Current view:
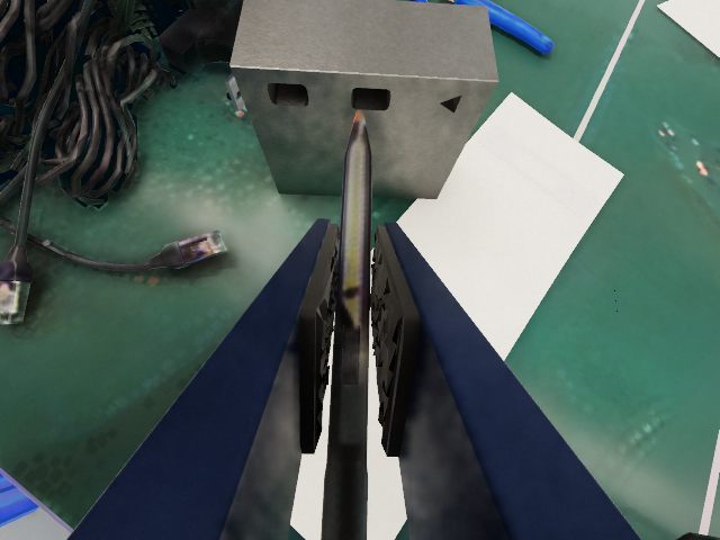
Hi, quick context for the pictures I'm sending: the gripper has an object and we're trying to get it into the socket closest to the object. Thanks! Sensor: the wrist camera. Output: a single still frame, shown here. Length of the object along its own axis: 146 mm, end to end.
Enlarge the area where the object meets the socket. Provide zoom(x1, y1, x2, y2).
zoom(270, 0, 460, 190)
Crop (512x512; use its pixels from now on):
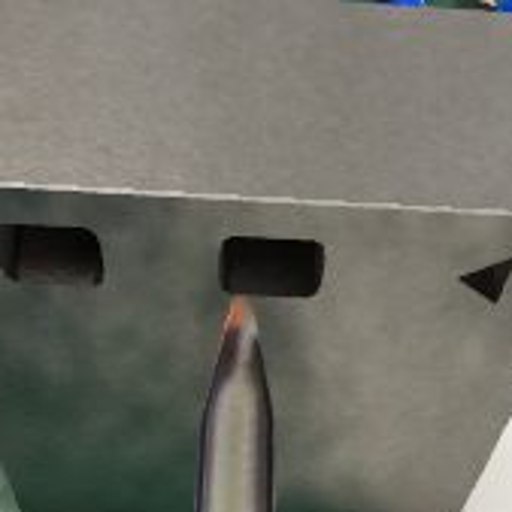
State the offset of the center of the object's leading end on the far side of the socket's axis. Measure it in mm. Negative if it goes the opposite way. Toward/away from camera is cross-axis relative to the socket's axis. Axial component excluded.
-6.2
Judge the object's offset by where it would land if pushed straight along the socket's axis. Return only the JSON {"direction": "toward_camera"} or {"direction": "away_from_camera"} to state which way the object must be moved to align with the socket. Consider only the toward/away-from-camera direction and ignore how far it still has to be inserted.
{"direction": "away_from_camera"}
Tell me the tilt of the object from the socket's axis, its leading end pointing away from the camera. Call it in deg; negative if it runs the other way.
-2
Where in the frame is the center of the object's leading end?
(242, 300)
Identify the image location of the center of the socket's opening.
(271, 268)
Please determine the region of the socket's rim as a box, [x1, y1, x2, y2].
[218, 235, 328, 299]
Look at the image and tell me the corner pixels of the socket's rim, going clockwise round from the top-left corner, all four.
(219, 235), (328, 241), (319, 299), (218, 293)
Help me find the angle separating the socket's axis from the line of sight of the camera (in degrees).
42°
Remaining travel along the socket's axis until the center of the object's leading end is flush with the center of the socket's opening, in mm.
12.6 mm
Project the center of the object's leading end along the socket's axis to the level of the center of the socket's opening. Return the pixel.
(244, 230)
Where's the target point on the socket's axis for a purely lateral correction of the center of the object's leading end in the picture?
(270, 335)
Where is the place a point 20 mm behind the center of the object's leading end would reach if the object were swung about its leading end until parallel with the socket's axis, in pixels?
(238, 421)
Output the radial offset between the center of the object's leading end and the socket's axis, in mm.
7.4 mm
